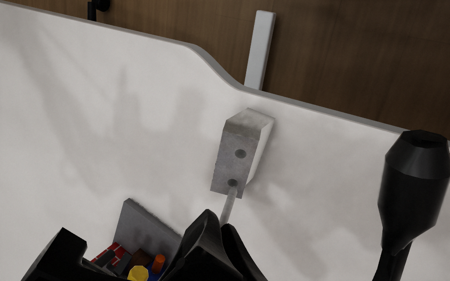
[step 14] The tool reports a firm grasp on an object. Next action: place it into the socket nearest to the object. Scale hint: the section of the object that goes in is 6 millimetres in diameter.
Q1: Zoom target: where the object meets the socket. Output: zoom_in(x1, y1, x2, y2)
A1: zoom_in(190, 150, 290, 250)
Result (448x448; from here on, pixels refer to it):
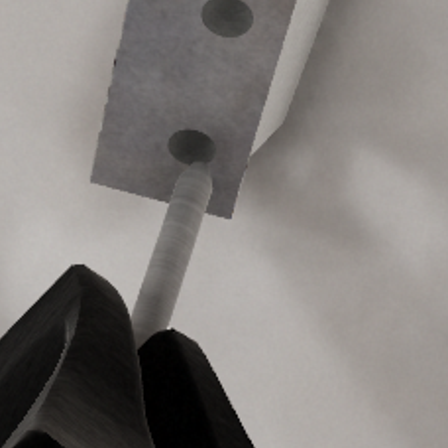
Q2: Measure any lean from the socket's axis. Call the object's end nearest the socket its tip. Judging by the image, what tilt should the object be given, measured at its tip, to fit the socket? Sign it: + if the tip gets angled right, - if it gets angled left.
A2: -4°
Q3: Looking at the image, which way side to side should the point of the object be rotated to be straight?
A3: Left
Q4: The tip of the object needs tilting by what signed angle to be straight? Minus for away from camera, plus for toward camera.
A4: -8°
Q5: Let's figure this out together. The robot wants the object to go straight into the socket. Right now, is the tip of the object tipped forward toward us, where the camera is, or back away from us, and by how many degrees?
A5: Forward toward us, 8 degrees.
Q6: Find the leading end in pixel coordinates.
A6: [201, 165]
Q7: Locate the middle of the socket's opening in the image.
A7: [191, 147]
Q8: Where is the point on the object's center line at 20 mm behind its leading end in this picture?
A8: [169, 261]
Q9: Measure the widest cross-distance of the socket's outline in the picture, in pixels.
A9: 49
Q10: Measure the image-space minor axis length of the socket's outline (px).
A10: 35
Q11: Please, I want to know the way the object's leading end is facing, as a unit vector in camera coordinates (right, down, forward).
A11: [0.27, -0.66, 0.70]
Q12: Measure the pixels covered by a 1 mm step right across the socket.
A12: 5.9
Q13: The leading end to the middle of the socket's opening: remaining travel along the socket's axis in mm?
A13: 4 mm
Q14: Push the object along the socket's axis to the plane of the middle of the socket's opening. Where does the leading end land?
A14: [204, 151]
